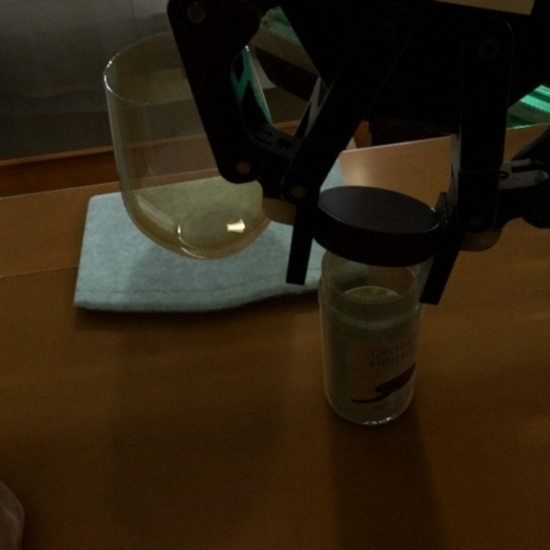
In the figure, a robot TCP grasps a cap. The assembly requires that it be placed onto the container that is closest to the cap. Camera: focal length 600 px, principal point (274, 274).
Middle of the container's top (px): (372, 264)
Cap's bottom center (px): (371, 238)
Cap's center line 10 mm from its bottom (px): (376, 213)
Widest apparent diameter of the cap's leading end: 124 px
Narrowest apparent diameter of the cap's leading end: 49 px
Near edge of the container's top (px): (371, 304)
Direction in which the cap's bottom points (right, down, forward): [-0.11, 0.87, 0.47]
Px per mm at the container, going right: 2.7
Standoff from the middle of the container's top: 14 mm
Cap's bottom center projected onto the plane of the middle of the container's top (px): (370, 264)
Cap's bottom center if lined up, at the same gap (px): (373, 238)
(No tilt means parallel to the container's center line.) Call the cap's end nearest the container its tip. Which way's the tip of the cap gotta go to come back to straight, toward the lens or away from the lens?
Away
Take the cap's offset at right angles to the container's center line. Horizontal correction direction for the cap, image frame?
right
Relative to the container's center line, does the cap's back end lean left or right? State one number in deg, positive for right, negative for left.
9.1
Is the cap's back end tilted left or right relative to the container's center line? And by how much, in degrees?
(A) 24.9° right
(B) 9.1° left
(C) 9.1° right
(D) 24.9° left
C
